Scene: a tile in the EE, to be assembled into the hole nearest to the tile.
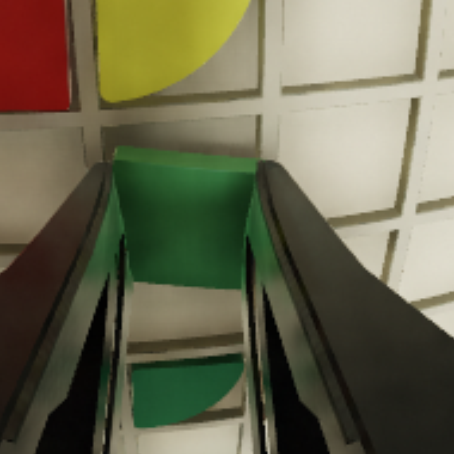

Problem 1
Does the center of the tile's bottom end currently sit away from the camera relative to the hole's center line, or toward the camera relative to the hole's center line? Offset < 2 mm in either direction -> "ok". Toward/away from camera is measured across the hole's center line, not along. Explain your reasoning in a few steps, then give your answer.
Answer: Leading end at [184, 214], hole at [184, 188]
Gap along the axis ≈ 3.3 mm
Pushed straight in, it lands at [182, 203]
Its miss has a component of 14.7 px away from the camera
Scale that way ≈ 4.62 px/mm
Offset = 14.7 / 4.62 = 3.2 mm
So: Away
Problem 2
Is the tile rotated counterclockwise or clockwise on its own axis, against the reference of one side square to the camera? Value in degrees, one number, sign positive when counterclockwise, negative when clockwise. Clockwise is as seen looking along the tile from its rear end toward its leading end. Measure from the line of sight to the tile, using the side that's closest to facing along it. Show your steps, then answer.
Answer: Across its leading end, its midline runs from [110, 206] to [257, 220]
Square to the camera, that would run from [110, 214] to [258, 212]
So it's rolled about 7° clockwise
So: -7
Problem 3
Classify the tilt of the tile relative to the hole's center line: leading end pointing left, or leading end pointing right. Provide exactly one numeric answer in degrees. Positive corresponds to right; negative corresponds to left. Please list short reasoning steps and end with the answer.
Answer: Leading end at [184, 214]
10 mm back along its center line: [184, 250]
If it were straight, that would be at [191, 251]
The difference has a component of 6.9 px left
At about 6.39 px/mm, that's 6.9 / 6.39 = 1.1 mm
Its rear end leans asin(1.1 / 10) = 6° that way, so its leading end points right
So: 6
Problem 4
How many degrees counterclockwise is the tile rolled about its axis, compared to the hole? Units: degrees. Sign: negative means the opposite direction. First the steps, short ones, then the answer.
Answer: Across its leading end, its midline runs from [110, 206] to [257, 220]
Matched to the hole, that would run from [111, 215] to [258, 211]
So it's rolled about 8° clockwise
So: -8
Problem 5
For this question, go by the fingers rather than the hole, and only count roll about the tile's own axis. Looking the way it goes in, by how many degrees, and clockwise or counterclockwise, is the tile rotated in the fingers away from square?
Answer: It's rotated 7° clockwise away from square.
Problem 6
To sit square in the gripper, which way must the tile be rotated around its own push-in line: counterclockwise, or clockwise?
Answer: It must be rotated counterclockwise, by 7 degrees.
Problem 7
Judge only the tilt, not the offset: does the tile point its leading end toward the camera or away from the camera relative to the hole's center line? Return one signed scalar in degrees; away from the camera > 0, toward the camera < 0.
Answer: 2
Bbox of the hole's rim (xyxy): [101, 114, 261, 251]
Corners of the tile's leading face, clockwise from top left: [115, 143], [270, 158], [244, 273], [106, 261]
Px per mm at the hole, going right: 5.8
